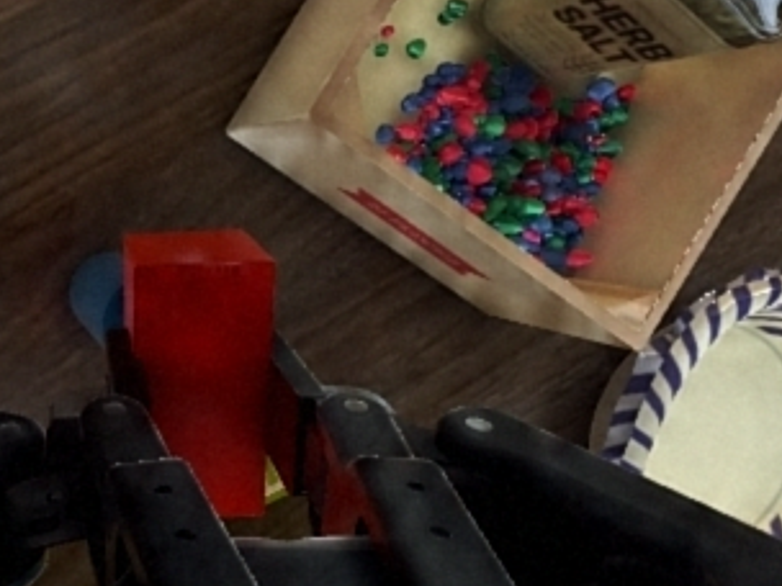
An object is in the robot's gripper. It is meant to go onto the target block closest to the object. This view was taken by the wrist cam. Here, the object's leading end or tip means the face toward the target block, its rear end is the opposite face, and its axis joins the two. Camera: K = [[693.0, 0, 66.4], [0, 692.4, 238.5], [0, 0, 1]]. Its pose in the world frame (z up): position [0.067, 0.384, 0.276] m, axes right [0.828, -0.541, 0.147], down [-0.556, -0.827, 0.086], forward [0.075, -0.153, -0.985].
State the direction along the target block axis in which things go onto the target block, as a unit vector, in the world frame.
[0.00, 0.00, -1.00]
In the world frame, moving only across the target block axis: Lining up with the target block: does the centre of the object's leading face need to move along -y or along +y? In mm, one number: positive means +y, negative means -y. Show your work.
Move right ≈ -3.5 mm, along [0.84, -0.55, 0.00]
Move down in the image ≈ -1.7 mm, along [-0.55, -0.84, 0.00]
y: -3.5 × -0.55 + -1.7 × -0.84 = 3.4 mm
So: 3.4
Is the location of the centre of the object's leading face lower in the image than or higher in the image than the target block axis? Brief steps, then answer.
Leading end at [181, 344], target block at [154, 326]
Gap along the axis ≈ 13.8 mm
Pushed straight on, it lands at [166, 332]
Its miss has a component of 6.1 px down in the image
Scale that way ≈ 3.57 px/mm
Offset = 6.1 / 3.57 = 1.7 mm
So: lower
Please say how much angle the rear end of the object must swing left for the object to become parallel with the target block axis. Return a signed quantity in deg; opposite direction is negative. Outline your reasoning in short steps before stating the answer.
Leading end at [181, 344]
20 mm back along its center line: [196, 378]
If it were straight, that would be at [209, 364]
The difference has a component of 11.7 px left
At about 4.21 px/mm, that's 11.7 / 4.21 = 2.8 mm
Its rear end leans asin(2.8 / 20) = 8° that way, so its leading end points right
So: -8
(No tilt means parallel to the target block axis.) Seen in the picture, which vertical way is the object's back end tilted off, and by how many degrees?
Down, 9°
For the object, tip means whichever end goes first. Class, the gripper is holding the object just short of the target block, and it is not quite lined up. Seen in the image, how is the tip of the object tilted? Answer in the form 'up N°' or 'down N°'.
up 9°
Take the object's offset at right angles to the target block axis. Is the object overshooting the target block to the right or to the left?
right
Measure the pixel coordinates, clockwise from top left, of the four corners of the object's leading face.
[123, 232], [242, 228], [235, 447], [125, 450]
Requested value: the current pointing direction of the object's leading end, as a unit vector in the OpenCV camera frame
[-0.01, -0.24, 0.97]
